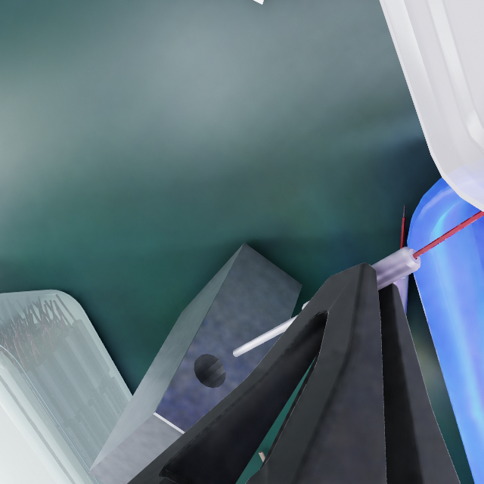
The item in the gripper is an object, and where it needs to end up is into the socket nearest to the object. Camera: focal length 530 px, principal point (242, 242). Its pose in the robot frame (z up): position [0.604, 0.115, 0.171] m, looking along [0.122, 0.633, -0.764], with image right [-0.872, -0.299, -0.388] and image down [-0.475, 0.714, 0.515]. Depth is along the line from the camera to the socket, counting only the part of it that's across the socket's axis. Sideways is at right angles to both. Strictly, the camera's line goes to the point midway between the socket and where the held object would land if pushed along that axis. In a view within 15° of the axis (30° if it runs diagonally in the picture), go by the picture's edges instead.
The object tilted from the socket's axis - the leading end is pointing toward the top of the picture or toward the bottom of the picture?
up
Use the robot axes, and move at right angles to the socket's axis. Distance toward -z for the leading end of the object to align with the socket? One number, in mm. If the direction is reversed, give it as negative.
-4
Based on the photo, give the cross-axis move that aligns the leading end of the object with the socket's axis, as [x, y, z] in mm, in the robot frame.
[2.1, -0.6, 3.9]
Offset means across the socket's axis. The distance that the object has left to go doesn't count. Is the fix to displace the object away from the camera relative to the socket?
No
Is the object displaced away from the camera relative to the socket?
Yes
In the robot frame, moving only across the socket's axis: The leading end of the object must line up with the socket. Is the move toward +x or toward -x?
+x
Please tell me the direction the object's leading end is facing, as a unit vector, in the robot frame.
[0.36, 0.93, -0.07]
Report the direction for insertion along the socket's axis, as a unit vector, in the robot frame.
[0.25, 0.97, 0.00]
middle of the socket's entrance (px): (210, 370)
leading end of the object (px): (235, 353)
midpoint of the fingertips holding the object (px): (363, 279)
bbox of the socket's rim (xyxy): [194, 354, 225, 387]
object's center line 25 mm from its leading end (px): (283, 327)
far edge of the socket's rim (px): (220, 361)
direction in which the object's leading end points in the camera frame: [-0.57, 0.45, 0.69]
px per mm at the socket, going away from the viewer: 2.5
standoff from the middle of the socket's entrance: 10 mm
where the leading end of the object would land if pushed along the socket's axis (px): (220, 366)
